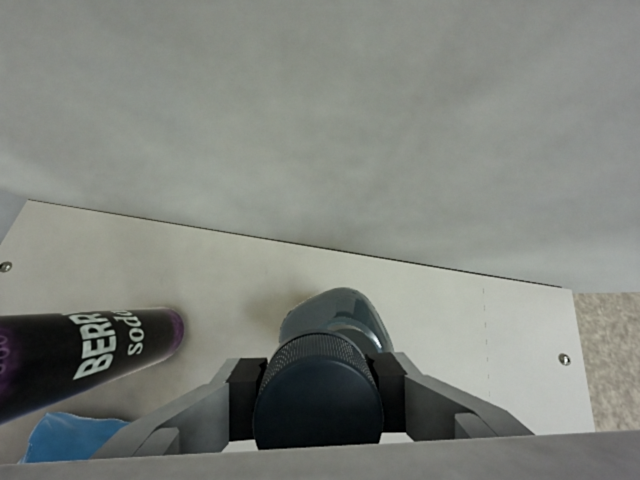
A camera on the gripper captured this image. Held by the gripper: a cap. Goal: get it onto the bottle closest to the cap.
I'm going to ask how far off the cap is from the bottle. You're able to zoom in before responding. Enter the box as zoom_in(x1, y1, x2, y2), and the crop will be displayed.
zoom_in(180, 230, 430, 480)
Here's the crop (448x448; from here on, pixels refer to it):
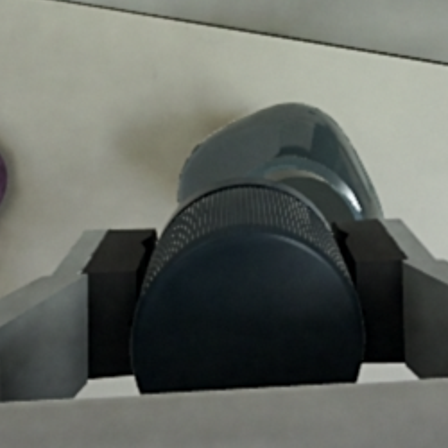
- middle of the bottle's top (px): (302, 253)
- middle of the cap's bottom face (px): (245, 270)
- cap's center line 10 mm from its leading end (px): (247, 306)
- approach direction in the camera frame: [-0.03, 0.28, 0.96]
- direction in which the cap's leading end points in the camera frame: [-0.04, 0.01, 1.00]
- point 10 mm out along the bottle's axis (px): (310, 269)
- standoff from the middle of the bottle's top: 7.3 mm
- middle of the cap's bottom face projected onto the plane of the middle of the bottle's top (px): (245, 258)
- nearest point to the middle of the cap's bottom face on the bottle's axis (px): (308, 264)
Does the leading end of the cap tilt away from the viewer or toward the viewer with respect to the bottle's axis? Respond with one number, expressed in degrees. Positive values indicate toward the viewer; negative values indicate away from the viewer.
+15
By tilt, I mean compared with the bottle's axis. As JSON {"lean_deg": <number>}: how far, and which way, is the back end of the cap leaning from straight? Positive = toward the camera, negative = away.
{"lean_deg": -15}
